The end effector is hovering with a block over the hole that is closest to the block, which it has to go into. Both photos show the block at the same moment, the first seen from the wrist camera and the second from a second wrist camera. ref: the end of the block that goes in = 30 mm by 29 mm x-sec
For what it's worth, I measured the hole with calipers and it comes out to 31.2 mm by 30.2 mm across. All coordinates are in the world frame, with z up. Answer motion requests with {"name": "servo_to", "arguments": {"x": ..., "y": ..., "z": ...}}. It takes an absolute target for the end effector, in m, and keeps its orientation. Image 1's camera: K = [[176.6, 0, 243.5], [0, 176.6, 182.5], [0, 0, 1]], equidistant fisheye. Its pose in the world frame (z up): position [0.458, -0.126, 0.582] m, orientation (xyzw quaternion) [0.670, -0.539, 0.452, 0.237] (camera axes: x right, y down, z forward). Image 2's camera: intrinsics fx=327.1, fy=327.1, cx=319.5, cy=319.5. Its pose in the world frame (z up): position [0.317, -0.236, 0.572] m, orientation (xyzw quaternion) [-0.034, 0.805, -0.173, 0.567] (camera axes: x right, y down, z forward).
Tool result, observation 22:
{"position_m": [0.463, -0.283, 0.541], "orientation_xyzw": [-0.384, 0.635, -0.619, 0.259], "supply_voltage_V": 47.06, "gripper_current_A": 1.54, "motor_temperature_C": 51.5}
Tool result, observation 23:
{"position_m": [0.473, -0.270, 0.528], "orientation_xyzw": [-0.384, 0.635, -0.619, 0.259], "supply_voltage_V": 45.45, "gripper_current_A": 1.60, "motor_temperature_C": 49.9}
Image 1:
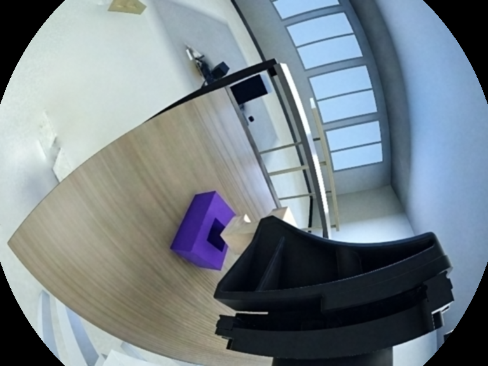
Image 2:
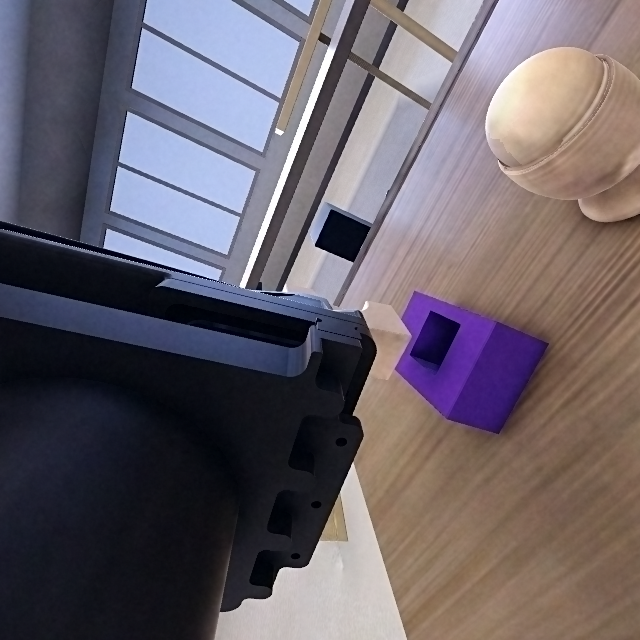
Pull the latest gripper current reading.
1.60 A
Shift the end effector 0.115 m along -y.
{"name": "servo_to", "arguments": {"x": 0.473, "y": -0.385, "z": 0.528}}
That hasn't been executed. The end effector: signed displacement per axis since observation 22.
[0.010, 0.013, -0.013]
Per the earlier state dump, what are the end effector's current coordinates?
[0.473, -0.270, 0.528]
